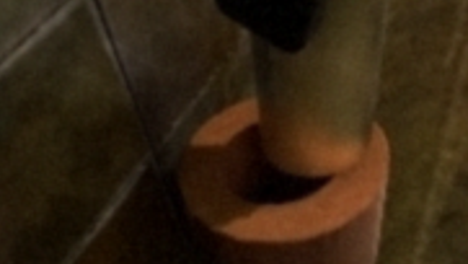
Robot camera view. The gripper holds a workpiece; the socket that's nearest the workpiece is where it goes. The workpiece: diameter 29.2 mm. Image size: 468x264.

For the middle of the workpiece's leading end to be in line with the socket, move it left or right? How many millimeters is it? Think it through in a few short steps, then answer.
Lower end at (315, 139), socket at (277, 158)
Gap along the axis ≈ 1.4 mm
Pushed straight in, it lands at (315, 143)
Its miss has a component of 38.9 px right
Scale that way ≈ 3.69 px/mm
Offset = 38.9 / 3.69 = 10.5 mm
Answer: Left, 10.5 mm

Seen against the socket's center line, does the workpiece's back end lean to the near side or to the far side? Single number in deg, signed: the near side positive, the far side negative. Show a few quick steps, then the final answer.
If it were straight, the workpiece would be seen about 47° from end-on
It's seen about 46° from end-on
Its back end leans 47 - 46 = 1° to the near side, so its lower end points to the far side
Answer: +1

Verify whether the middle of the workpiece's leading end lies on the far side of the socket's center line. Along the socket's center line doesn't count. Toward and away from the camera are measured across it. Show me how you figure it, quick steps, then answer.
Lower end at (315, 139), socket at (277, 158)
Gap along the axis ≈ 1.4 mm
Pushed straight in, it lands at (315, 143)
Its miss has a component of 10.2 px to the far side
Scale that way ≈ 2.54 px/mm
Offset = 10.2 / 2.54 = 4.0 mm
Answer: Yes

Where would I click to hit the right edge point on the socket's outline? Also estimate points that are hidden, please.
(341, 150)

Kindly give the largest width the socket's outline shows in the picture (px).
125 px

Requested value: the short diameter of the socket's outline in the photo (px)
86 px

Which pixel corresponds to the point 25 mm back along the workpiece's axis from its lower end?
(315, 59)

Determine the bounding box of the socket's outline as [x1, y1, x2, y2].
[217, 117, 341, 204]
